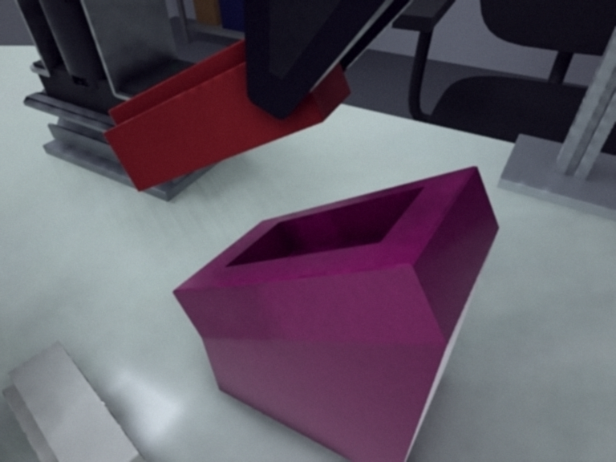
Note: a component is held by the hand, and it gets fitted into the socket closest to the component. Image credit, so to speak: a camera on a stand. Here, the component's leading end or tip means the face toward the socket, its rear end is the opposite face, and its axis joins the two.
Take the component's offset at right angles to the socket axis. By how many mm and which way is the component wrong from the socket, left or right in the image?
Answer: 8.2 mm left
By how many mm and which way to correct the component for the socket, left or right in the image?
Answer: 8.2 mm right
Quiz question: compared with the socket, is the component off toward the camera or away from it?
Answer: Toward it
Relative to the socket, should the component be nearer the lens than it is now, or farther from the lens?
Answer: Farther
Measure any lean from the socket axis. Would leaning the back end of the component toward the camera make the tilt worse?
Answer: Yes
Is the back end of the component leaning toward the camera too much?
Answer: Yes
